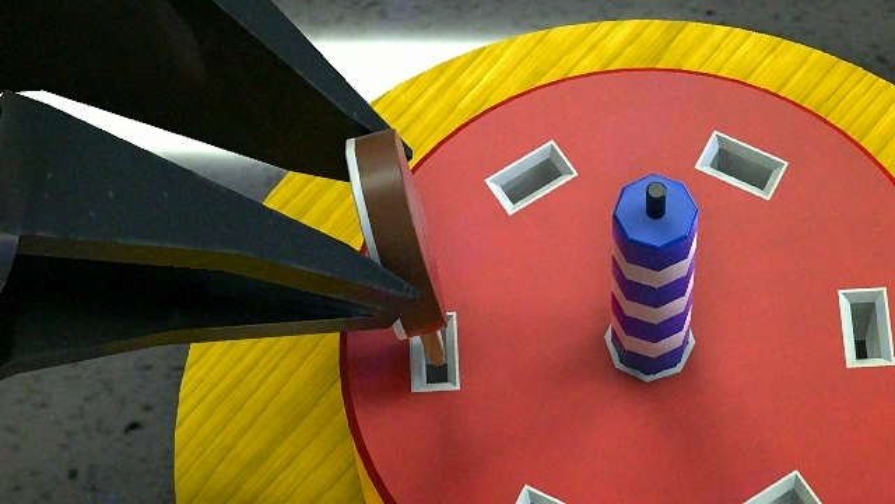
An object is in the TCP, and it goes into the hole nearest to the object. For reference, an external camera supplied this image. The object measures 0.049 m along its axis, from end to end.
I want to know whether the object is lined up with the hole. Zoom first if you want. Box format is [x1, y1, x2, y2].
[330, 230, 540, 440]
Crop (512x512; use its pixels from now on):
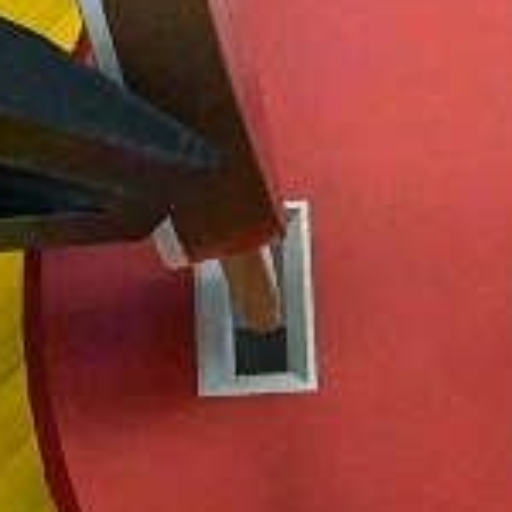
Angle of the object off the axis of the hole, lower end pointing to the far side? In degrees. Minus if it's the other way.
-14
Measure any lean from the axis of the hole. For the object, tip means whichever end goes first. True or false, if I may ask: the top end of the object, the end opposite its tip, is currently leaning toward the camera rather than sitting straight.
False
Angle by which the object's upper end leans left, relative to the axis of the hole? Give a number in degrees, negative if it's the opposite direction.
7
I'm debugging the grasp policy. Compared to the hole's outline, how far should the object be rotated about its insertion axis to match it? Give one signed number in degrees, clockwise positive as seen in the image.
8°
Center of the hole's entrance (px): (253, 298)
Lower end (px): (260, 290)
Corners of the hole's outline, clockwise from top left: (207, 220), (292, 215), (300, 376), (214, 381)
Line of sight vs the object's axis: 37°
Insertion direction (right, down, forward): [0.04, 0.41, 0.91]
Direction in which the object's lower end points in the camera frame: [0.19, 0.59, 0.78]
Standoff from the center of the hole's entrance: 0.003 m
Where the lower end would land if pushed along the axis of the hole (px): (261, 304)
